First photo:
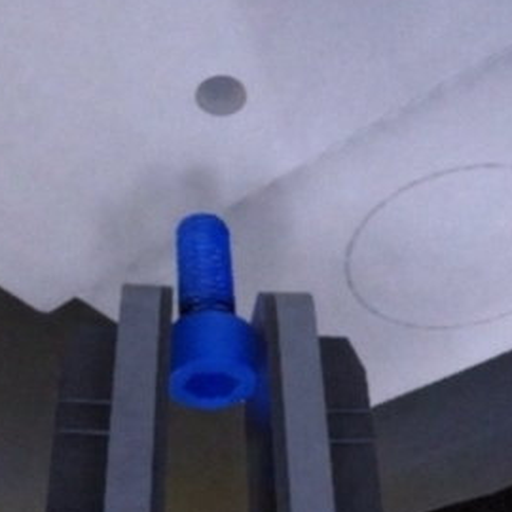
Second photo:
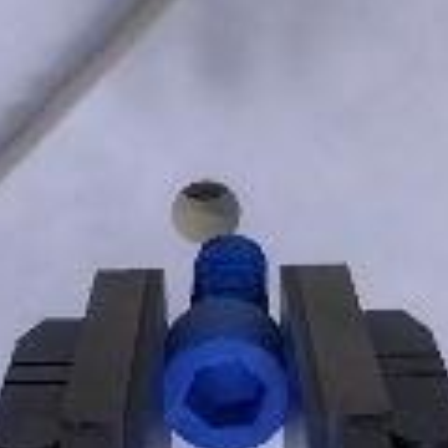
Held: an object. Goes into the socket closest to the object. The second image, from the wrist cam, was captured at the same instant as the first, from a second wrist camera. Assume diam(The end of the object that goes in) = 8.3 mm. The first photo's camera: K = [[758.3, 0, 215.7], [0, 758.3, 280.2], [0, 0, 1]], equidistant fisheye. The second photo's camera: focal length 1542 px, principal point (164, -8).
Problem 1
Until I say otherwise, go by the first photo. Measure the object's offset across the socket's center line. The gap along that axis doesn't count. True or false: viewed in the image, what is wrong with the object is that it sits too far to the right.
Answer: False

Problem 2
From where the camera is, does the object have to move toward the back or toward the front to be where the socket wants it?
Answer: front

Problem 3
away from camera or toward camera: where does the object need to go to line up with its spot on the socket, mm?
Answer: toward camera, 5.8 mm

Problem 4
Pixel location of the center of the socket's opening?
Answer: (221, 96)

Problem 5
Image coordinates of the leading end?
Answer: (202, 230)

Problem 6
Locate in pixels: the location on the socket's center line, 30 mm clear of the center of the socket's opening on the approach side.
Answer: (221, 216)

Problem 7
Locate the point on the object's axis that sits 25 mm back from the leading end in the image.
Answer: (211, 365)

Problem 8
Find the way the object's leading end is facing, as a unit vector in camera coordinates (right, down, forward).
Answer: [-0.06, -0.78, 0.62]

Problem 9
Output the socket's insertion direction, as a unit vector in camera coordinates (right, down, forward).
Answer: [0.00, -0.77, 0.64]

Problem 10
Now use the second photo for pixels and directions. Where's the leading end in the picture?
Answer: (230, 265)

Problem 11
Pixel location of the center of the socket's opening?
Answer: (205, 213)

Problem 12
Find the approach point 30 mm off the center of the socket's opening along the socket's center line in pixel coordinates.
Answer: (212, 324)

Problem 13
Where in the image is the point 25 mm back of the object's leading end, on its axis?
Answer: (224, 379)

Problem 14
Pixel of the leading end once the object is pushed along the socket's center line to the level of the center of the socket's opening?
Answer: (222, 170)

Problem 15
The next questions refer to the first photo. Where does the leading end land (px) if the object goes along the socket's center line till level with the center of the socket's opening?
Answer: (205, 121)

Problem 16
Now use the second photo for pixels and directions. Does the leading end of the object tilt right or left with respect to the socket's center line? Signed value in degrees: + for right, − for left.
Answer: +4

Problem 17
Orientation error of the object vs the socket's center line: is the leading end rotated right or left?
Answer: Right
